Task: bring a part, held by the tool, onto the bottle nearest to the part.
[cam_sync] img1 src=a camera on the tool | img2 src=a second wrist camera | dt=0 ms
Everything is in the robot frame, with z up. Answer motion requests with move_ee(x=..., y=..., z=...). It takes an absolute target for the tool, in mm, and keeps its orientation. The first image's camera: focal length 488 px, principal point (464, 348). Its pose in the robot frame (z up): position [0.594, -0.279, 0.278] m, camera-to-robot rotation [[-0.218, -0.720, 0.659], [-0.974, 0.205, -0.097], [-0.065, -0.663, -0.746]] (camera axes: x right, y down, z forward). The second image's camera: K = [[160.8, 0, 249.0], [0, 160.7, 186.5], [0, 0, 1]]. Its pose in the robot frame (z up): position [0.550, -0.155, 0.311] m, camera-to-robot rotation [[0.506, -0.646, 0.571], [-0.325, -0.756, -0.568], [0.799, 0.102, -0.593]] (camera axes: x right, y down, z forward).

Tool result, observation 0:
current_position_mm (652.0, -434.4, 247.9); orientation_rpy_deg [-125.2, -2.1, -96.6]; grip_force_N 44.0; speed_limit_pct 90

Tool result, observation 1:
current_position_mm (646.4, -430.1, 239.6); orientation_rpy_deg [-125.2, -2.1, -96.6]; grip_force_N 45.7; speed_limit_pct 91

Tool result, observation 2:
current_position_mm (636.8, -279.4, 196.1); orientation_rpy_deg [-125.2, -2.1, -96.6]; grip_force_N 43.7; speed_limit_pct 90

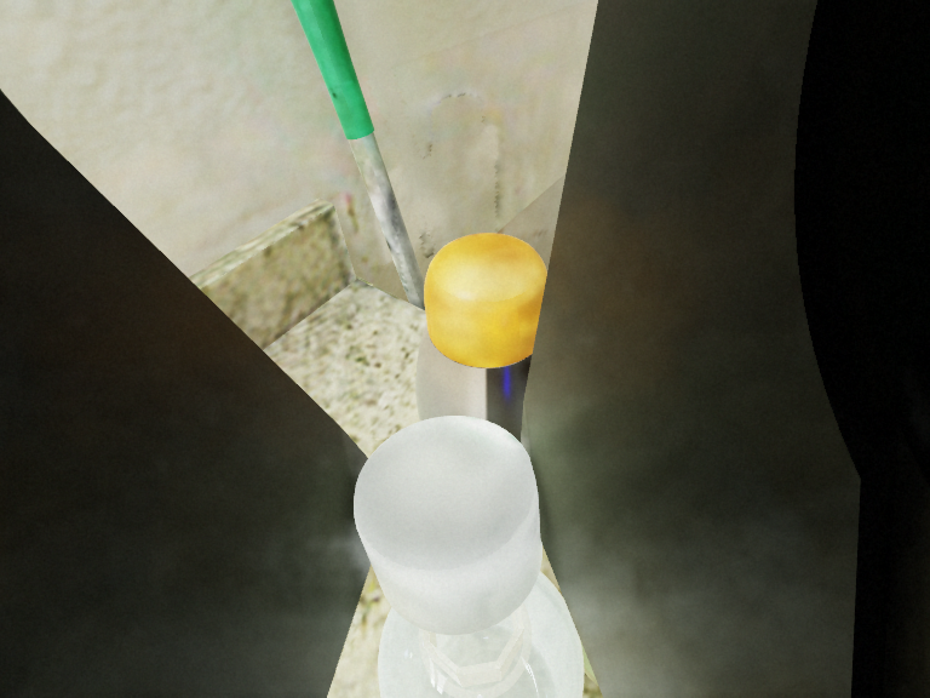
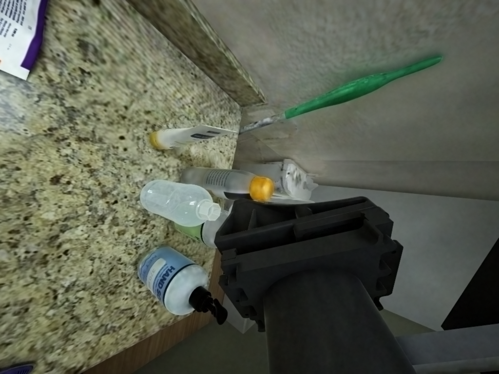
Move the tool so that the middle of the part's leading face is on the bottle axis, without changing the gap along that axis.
move_ee(x=633.9, y=-279.0, z=196.1)

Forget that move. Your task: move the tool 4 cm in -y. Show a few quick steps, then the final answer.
Now at (636.8, -279.4, 196.1)
Move by (0.0, -40.0, 0.0)
x: 636.8 + 0.0 = 636.8
y: -279.4 - 40.0 = -319.4
z: 196.1 + 0.0 = 196.1
Final answer: move_ee(x=636.8, y=-319.4, z=196.1)
